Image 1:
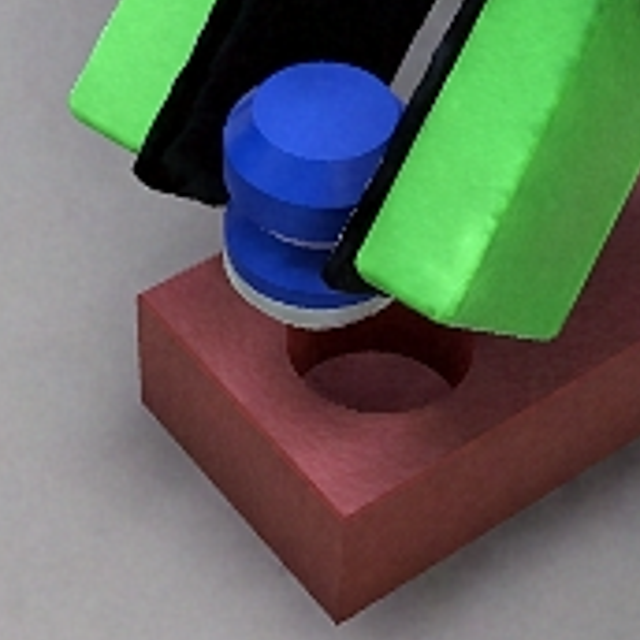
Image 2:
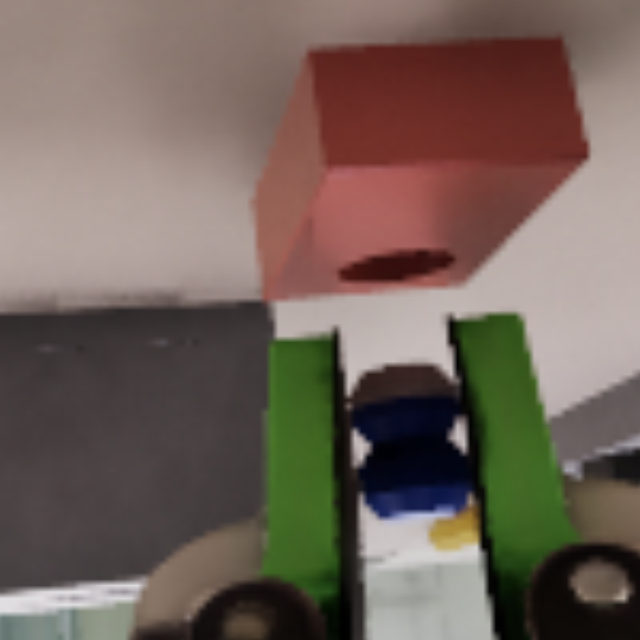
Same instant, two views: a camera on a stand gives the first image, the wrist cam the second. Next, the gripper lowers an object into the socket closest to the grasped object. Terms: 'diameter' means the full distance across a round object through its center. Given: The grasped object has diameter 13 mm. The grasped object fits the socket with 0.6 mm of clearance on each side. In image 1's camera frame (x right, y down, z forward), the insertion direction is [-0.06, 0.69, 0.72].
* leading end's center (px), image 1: [317, 278]
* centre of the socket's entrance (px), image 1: [380, 339]
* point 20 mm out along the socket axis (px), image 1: [395, 147]
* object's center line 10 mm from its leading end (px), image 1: [322, 176]
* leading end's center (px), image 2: [399, 370]
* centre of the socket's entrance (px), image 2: [396, 267]
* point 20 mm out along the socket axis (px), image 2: [424, 445]
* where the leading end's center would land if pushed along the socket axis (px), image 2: [385, 281]
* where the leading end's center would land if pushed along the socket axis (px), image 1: [313, 377]

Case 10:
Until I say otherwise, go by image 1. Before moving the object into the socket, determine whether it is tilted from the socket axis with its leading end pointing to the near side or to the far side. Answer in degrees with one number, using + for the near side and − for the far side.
0

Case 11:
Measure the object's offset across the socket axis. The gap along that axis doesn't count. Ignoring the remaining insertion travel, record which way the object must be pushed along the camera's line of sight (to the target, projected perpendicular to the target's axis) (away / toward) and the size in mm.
Away, 4.0 mm

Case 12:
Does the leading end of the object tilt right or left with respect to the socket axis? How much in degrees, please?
0 degrees

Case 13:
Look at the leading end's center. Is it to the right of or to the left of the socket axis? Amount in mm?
4.8 mm left

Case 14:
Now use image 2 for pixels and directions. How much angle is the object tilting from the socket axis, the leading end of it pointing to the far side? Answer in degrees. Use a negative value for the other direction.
0

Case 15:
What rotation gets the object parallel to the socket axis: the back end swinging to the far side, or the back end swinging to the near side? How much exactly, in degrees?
0 degrees
